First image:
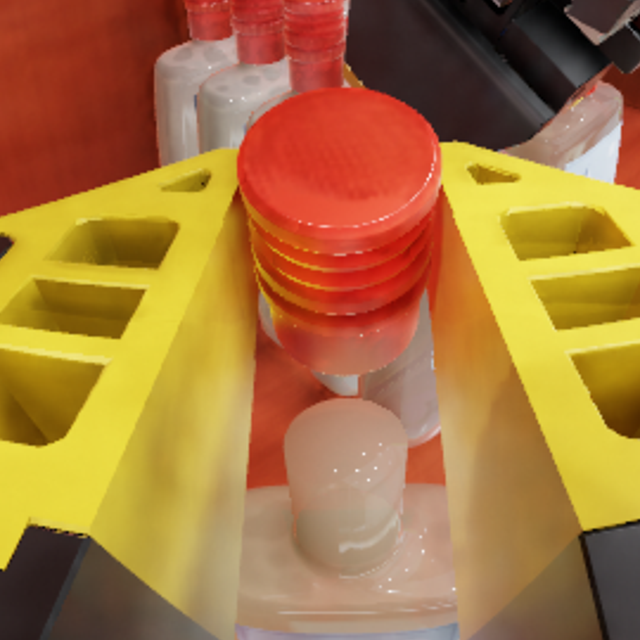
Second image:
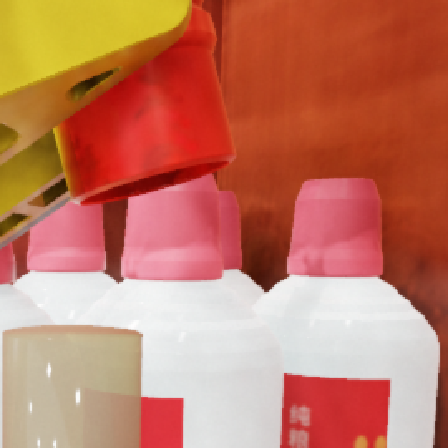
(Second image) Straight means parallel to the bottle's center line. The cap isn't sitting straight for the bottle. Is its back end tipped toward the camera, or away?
Away
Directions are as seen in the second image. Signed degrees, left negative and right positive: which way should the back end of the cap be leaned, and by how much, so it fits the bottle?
+14.8°
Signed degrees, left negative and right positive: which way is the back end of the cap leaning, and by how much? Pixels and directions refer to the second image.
-14.8°
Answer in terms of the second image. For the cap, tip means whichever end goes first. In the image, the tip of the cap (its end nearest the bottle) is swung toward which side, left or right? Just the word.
right
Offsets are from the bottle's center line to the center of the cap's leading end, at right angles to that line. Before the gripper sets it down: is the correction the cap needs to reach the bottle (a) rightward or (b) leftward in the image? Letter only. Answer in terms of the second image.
b
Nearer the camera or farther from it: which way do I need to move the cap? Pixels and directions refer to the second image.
Farther from it.
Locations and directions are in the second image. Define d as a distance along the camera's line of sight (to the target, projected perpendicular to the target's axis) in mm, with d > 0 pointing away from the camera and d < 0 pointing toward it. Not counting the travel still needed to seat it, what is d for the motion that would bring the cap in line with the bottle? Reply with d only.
2
